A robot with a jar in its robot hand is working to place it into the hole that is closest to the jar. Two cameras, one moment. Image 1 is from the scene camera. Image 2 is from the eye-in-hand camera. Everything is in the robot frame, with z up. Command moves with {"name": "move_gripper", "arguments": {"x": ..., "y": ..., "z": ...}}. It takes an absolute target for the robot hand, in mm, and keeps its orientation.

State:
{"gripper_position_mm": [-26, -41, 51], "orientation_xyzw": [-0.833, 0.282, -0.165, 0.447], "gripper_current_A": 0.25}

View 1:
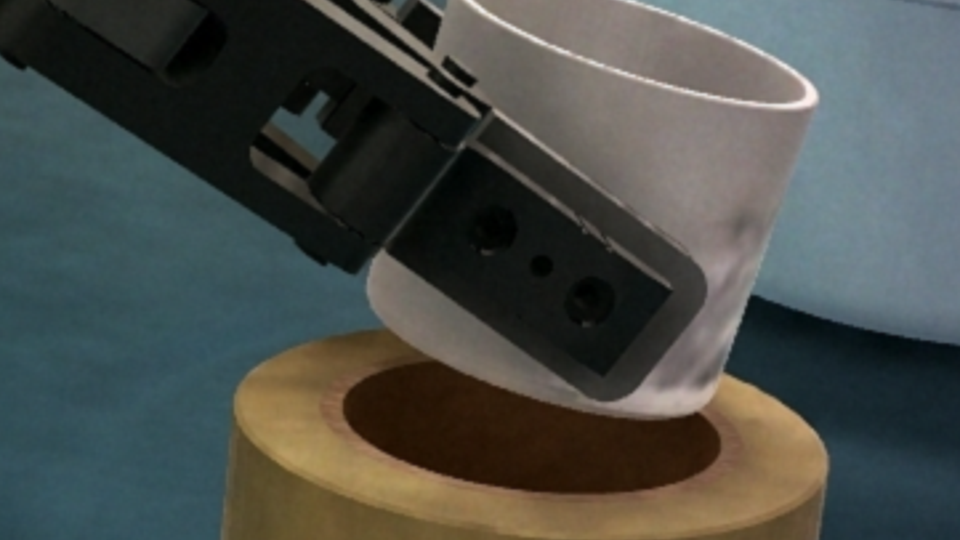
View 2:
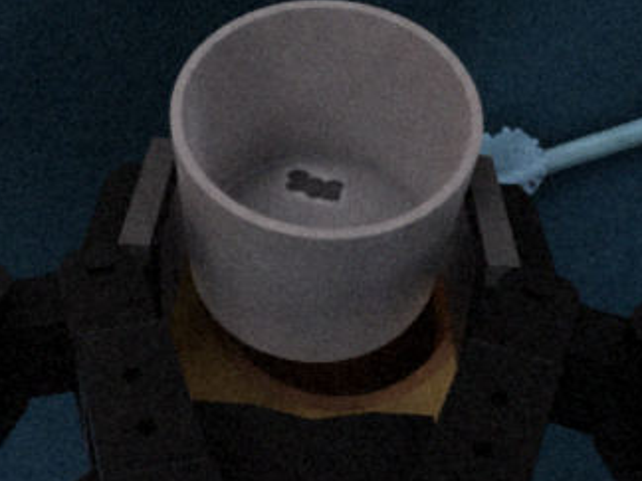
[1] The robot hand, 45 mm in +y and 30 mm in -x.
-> {"name": "move_gripper", "arguments": {"x": -56, "y": 4, "z": 51}}
